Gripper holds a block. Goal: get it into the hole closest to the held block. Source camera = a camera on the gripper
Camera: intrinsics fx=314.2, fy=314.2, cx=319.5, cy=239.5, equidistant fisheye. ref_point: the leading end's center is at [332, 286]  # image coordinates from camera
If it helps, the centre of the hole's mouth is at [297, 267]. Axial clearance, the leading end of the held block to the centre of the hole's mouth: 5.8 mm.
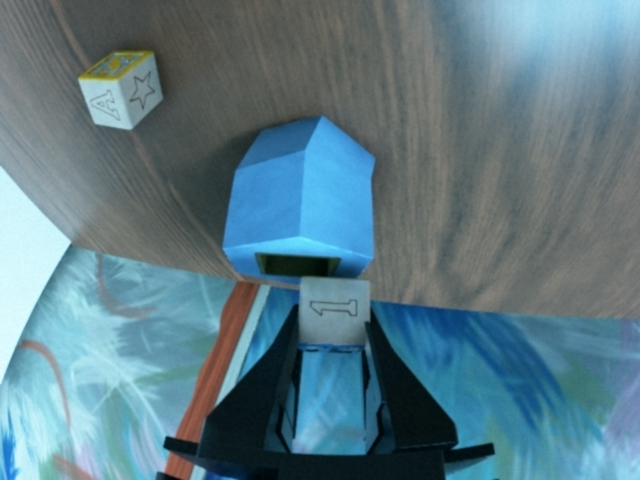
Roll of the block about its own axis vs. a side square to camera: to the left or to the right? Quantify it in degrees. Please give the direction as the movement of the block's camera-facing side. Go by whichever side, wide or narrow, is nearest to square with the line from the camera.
right, 5°
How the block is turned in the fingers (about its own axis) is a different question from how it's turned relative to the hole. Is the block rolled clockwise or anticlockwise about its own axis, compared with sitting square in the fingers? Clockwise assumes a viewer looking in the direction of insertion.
clockwise
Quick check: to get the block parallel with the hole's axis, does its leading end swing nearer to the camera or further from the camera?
nearer
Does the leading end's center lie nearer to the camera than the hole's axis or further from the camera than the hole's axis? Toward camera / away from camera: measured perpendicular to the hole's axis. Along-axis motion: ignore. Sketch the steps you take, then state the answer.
Leading end at [332, 286], hole at [297, 267]
Gap along the axis ≈ 5.8 mm
Pushed straight in, it lands at [332, 275]
Its miss has a component of 6.6 px further from the camera
Scale that way ≈ 0.58 px/mm
Offset = 6.6 / 0.58 = 11.4 mm
So: further
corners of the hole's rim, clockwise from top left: [259, 254], [336, 258], [327, 277], [265, 274]
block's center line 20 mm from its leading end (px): [331, 327]
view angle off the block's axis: 73°
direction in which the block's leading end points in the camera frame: [0.04, -0.90, 0.43]
